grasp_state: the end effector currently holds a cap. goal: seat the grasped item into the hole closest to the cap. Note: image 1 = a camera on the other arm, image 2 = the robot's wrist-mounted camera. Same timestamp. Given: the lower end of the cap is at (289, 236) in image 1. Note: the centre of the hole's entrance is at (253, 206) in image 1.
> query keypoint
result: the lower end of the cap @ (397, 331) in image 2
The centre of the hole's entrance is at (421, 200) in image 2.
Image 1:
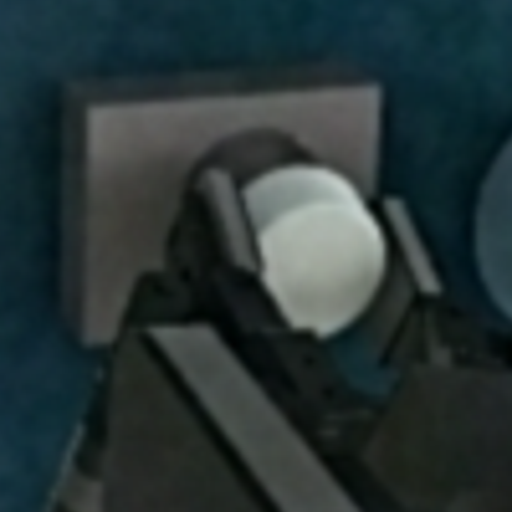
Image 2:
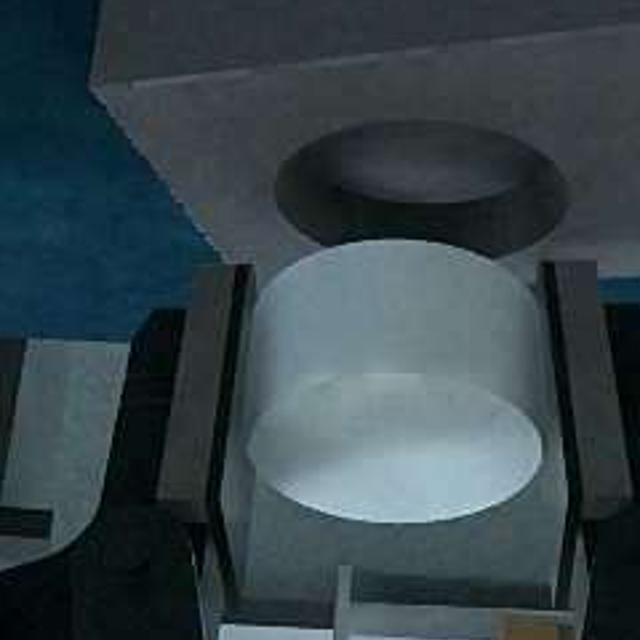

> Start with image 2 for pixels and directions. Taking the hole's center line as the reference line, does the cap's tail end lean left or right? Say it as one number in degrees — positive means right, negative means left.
+1
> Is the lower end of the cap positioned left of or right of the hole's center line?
left
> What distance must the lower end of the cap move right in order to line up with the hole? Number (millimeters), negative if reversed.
+2.4
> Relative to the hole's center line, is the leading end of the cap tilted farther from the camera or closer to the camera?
farther
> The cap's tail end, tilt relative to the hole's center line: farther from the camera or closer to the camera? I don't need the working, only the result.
closer
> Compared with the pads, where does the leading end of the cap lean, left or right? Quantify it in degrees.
right, 1 degree
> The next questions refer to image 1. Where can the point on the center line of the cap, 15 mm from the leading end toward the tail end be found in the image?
(307, 270)
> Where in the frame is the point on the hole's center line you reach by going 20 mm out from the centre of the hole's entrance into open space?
(281, 233)
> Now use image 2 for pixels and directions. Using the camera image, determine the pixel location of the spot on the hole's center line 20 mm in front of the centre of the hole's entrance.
(416, 341)
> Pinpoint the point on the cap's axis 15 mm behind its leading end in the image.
(395, 435)
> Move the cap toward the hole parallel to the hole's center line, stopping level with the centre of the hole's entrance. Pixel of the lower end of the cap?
(402, 197)
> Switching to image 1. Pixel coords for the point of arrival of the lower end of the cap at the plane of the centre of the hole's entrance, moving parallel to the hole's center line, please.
(261, 210)
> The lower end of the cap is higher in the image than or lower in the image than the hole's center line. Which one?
lower
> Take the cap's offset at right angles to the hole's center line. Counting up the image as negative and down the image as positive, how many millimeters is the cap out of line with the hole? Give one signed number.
+1.1 mm
